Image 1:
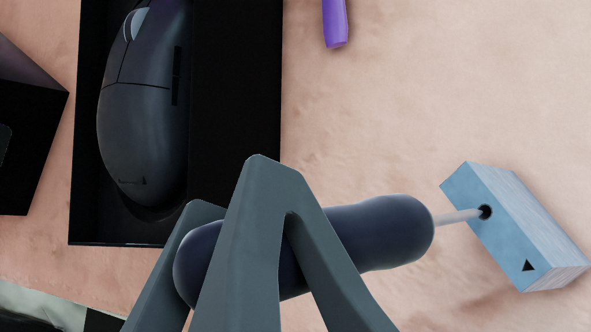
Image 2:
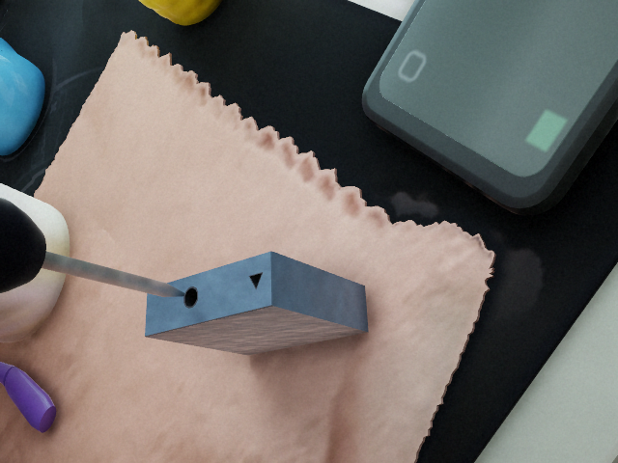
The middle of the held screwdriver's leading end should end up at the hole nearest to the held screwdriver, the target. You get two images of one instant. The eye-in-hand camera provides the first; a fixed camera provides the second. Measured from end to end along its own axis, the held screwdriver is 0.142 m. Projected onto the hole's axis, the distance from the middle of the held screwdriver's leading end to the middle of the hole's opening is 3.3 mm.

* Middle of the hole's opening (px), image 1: [484, 212]
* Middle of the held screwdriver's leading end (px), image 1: [481, 212]
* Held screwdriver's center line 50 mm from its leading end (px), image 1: [415, 226]
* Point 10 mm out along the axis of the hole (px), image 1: [472, 210]
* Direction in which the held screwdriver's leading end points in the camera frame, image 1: [0.63, -0.03, 0.78]
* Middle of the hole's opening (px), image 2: [190, 297]
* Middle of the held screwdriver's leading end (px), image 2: [183, 294]
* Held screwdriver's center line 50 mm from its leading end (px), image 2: [31, 259]
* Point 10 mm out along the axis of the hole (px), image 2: [164, 290]
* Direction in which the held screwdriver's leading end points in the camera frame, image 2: [0.51, 0.23, 0.83]
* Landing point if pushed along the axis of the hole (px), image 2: [191, 296]
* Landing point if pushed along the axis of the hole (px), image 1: [485, 212]

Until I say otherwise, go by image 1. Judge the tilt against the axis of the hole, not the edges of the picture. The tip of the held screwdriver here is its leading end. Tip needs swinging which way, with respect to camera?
Toward the camera.

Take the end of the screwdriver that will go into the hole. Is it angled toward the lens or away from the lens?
Away from the lens

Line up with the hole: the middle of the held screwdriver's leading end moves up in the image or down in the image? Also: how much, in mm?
Up, 0.1 mm

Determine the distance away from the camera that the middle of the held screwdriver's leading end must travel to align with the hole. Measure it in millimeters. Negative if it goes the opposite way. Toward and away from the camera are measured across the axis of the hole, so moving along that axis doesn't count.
0.4

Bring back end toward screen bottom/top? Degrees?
Toward screen top, 7°

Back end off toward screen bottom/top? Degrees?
Toward screen bottom, 7°

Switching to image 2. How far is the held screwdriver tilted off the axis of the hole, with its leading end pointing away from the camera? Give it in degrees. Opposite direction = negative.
8

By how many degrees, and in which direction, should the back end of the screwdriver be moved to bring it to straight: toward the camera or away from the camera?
8°, away from the camera
